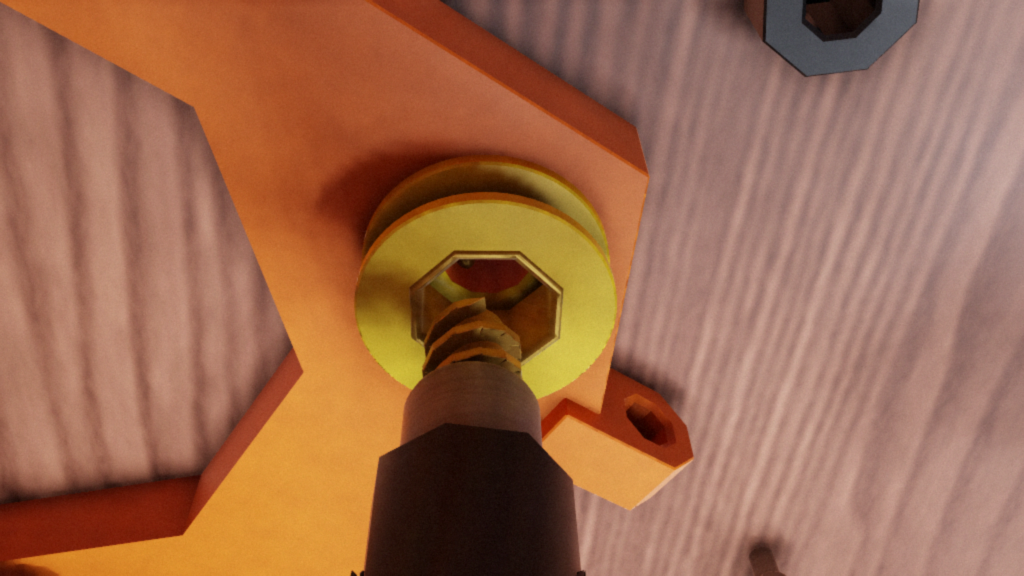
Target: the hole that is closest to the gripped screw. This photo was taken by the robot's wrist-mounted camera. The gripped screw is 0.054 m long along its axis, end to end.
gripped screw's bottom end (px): (473, 330)
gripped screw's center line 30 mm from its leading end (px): (470, 509)
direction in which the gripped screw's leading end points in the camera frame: [-0.02, -0.60, 0.80]
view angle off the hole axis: 38.1°
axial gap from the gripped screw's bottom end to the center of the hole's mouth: 0.7 mm
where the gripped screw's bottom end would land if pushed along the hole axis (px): (473, 326)
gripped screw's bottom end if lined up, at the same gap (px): (485, 318)

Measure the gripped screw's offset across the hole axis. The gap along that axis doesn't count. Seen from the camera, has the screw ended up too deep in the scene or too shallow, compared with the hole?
Too deep

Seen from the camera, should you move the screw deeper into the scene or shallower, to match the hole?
Shallower

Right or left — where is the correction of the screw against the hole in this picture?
Right

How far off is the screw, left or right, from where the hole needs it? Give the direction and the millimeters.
1.6 mm left
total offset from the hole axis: 2.5 mm
